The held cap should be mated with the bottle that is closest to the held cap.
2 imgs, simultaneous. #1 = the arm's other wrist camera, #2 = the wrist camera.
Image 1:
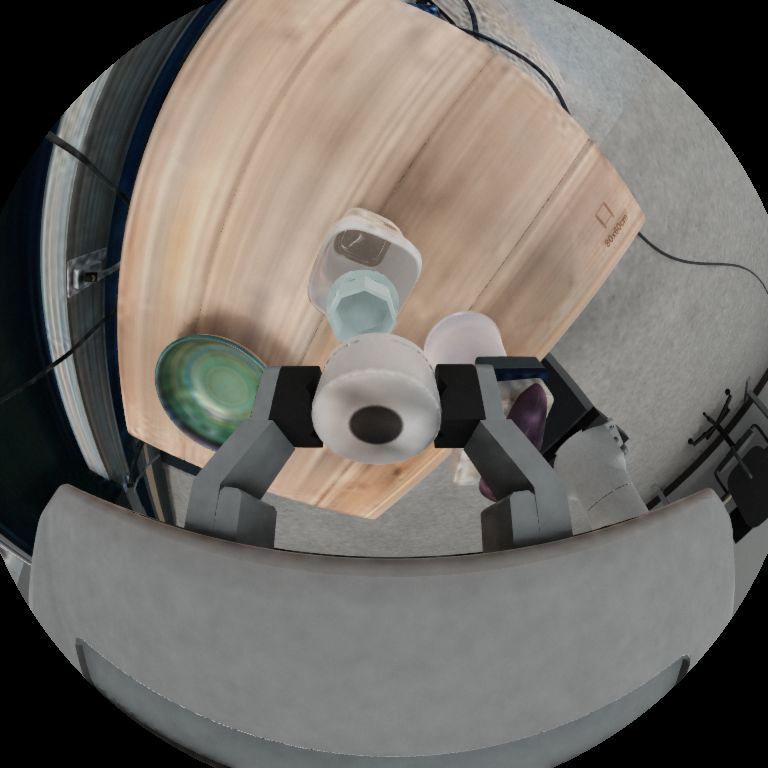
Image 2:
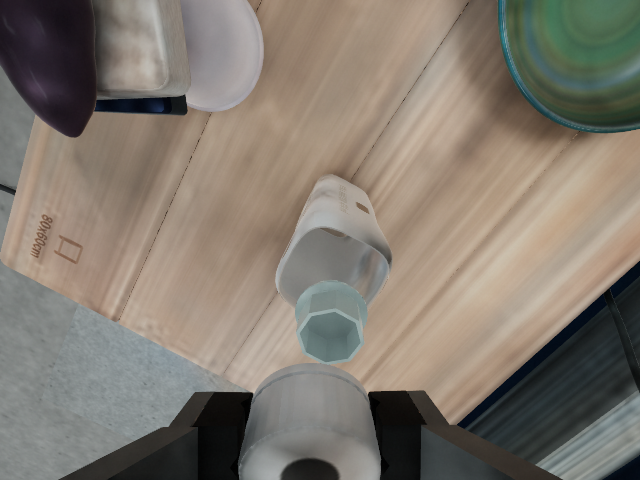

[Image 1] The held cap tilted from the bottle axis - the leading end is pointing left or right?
right

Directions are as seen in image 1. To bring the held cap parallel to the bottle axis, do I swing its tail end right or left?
right

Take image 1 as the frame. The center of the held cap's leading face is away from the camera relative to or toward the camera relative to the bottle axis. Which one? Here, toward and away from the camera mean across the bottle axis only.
away
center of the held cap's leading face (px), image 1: [378, 382]
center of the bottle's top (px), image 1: [362, 319]
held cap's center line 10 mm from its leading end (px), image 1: [377, 405]
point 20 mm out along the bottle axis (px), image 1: [362, 346]
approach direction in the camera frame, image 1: [-0.06, -0.61, 0.79]
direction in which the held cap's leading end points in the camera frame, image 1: [0.02, -0.60, 0.80]
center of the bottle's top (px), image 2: [330, 338]
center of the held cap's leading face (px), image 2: [310, 408]
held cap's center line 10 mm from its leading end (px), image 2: [310, 444]
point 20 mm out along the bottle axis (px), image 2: [328, 378]
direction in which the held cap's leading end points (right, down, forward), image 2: [-0.02, -0.35, 0.94]
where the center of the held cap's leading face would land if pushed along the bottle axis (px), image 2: [318, 329]
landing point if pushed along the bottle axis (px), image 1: [374, 327]
